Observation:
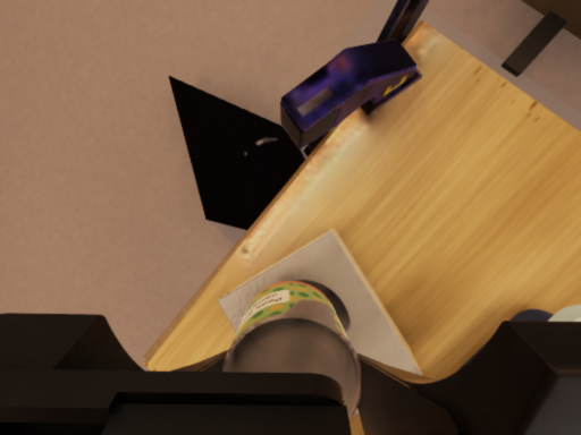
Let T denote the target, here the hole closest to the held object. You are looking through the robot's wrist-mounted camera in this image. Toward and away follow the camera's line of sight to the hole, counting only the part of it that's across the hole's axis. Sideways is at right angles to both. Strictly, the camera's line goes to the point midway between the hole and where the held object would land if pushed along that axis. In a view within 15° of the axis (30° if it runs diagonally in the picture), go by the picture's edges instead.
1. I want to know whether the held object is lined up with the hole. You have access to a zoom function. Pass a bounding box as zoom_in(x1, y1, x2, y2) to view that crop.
zoom_in(220, 240, 410, 430)
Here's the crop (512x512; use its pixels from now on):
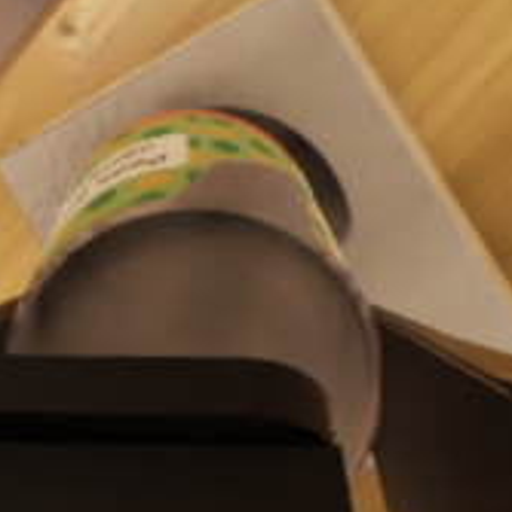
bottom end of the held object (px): (189, 234)
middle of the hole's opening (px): (225, 230)
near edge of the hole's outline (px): (273, 118)
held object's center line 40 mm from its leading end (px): (191, 330)
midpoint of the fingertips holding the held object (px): (184, 317)
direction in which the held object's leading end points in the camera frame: [-0.01, -0.07, 1.00]
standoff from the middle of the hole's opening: 15.7 mm
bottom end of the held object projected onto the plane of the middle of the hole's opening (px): (201, 211)
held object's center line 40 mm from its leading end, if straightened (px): (150, 317)
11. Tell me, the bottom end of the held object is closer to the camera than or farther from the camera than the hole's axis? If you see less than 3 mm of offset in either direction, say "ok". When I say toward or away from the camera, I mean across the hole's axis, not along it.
ok
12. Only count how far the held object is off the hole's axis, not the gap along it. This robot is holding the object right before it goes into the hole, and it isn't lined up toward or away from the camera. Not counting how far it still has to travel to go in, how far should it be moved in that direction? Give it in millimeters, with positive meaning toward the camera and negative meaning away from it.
-1.9 mm
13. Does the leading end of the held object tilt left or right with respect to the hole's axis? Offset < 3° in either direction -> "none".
left
